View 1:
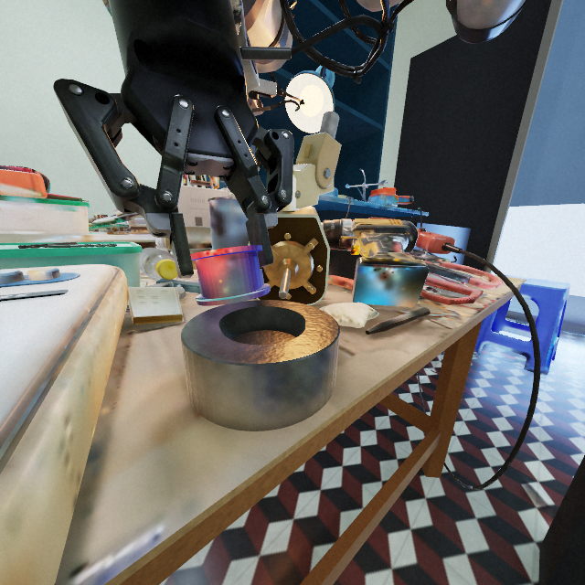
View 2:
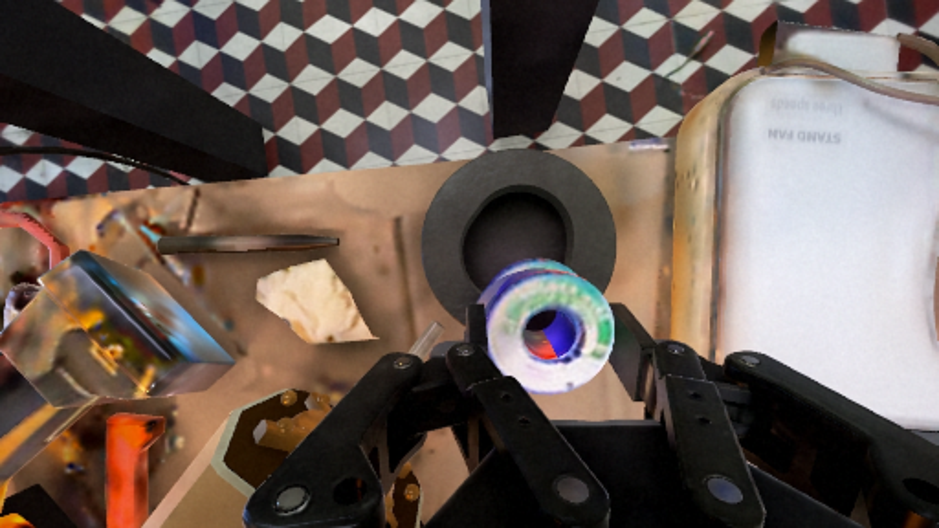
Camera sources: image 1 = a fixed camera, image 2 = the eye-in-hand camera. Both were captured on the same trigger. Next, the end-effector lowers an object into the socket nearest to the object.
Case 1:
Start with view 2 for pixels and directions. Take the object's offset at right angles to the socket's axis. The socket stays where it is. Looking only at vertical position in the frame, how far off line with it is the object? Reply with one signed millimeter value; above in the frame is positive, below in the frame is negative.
-35.0 mm
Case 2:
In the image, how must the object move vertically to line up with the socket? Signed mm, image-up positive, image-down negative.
+35.0 mm
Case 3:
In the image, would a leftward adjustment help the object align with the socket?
Yes
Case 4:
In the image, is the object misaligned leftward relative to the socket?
No
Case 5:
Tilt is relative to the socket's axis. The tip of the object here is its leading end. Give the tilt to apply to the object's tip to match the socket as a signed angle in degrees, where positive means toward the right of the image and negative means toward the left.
+4.8°
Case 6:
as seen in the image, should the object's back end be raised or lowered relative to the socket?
it should be raised.
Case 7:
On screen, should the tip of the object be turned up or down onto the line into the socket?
down
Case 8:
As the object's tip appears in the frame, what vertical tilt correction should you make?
Tip tilted down
